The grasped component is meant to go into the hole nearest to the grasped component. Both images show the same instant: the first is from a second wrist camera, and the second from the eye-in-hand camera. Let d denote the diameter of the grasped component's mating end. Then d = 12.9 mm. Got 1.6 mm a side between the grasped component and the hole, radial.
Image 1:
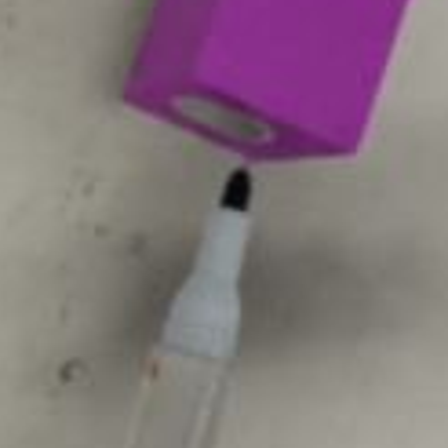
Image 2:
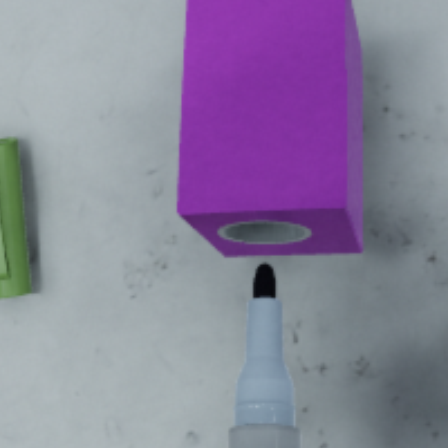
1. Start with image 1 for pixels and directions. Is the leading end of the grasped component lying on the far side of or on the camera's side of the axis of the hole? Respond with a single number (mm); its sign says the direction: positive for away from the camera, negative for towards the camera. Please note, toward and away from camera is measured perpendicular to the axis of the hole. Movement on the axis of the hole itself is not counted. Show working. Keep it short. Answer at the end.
Image 1: leading end at (243, 169), hole at (222, 119)
Image 2: leading end at (264, 263), hole at (264, 233)
Let g be the gap along the axis, d the offset away from image 1's camera, and s the offset to the right in image 1
s ≈ 6.0 mm
In image 1 it looks 6.4 mm out along the axis: 0.97 g + 0.23 d = 6.4
In image 2 it looks 0.1 mm across the axis (right is positive): 0.55 d + 0.84 s = 0.1
Solving: g = 8.7 mm, d = -9.0 mm
Answer: -9.0
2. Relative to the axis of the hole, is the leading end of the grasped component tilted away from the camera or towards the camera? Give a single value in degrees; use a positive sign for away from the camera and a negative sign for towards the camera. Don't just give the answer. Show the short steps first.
If it were straight, the grasped component would be seen about 80° from end-on
It's seen about 73° from end-on
Its back end leans 80 - 73 = 7° towards the camera, so its leading end points away from the camera
Answer: +7
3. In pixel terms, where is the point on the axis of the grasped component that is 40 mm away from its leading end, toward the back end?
(180, 413)
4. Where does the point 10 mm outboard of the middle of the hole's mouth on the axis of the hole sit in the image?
(203, 173)
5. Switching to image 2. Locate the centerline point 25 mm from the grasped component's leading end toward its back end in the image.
(264, 395)
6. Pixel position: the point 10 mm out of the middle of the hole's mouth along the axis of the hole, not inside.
(263, 281)
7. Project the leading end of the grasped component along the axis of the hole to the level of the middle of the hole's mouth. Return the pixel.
(265, 218)
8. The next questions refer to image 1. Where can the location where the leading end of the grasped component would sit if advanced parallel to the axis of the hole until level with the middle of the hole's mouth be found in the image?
(260, 120)
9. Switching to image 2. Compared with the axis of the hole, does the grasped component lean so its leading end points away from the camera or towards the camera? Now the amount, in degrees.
Away, 8°
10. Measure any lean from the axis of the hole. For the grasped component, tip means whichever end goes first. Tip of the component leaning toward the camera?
No
